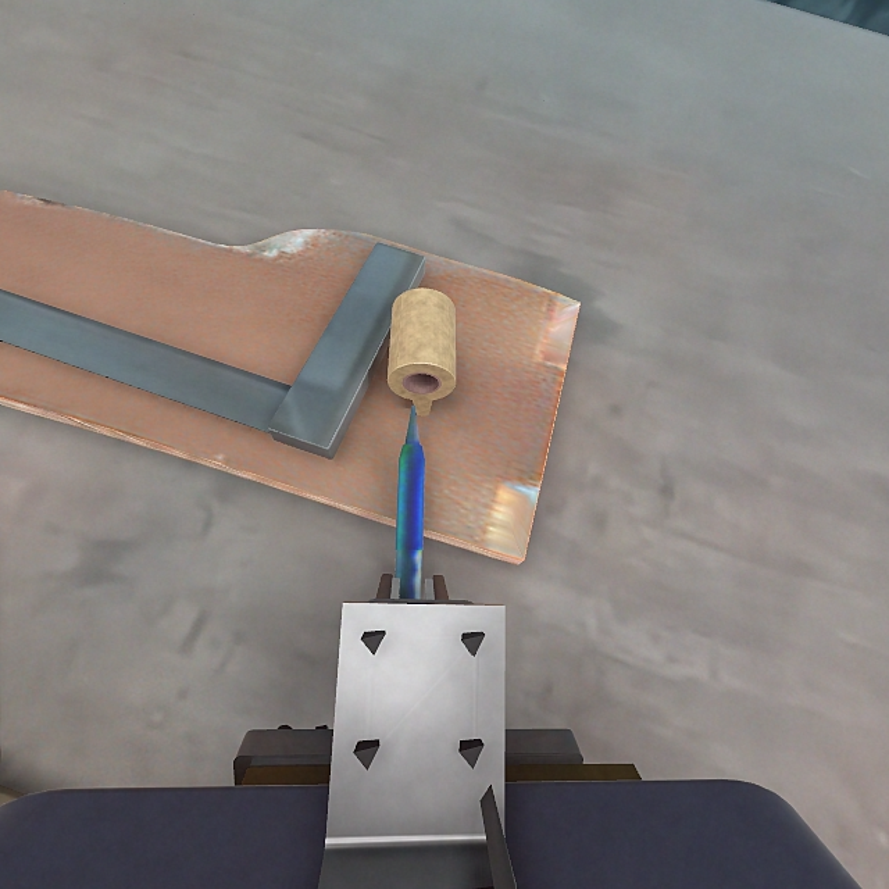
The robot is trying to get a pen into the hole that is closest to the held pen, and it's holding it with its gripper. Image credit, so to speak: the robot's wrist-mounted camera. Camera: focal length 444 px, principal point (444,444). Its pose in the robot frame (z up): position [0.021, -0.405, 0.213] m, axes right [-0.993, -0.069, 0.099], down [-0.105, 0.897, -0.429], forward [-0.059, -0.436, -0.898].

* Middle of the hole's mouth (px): (421,383)
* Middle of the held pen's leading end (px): (413,405)
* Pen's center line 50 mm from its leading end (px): (410,518)
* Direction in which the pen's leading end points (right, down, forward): [0.01, -0.97, 0.23]
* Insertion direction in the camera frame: [0.00, -0.90, 0.43]
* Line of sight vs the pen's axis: 72°
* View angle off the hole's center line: 57°
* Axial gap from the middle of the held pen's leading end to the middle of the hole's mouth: 10.0 mm
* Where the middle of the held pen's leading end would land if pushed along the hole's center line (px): (414,387)

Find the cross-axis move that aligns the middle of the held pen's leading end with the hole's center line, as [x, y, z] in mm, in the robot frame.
[-3.3, -0.2, 3.2]

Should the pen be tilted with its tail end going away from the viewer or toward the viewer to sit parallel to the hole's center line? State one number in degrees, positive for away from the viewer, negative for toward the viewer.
-12

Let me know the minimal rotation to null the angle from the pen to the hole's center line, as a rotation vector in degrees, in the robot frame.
[12, 1, -1]

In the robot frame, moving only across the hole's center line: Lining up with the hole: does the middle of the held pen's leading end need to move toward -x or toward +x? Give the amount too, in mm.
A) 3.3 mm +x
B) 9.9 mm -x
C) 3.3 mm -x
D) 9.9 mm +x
C

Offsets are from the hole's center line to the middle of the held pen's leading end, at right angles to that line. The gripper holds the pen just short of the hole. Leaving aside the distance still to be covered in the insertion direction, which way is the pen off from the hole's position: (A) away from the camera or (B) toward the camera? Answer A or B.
A

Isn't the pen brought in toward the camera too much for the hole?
No
